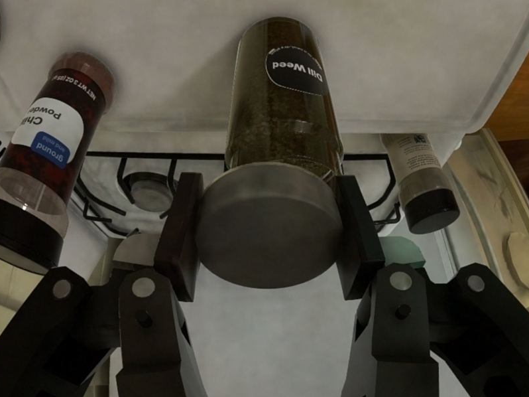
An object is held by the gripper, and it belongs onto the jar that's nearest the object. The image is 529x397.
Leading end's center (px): x=267, y=218
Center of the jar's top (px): x=286, y=191
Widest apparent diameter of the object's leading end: 140 px
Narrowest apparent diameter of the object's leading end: 99 px
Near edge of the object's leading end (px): x=263, y=160
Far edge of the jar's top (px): x=286, y=216
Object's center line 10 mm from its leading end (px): x=268, y=242
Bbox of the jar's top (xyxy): [229, 156, 344, 216]
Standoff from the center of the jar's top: 10.1 mm
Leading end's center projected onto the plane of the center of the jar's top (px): x=267, y=191
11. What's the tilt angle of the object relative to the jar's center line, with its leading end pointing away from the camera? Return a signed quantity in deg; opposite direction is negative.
18.4
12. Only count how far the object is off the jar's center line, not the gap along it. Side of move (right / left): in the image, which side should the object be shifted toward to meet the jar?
Right
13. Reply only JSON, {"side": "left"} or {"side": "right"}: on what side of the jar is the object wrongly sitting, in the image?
{"side": "left"}
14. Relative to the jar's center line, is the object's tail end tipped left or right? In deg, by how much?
Right, 0.8 degrees
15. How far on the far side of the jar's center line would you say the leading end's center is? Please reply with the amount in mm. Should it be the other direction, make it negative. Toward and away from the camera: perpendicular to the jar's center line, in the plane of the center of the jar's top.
-0.1
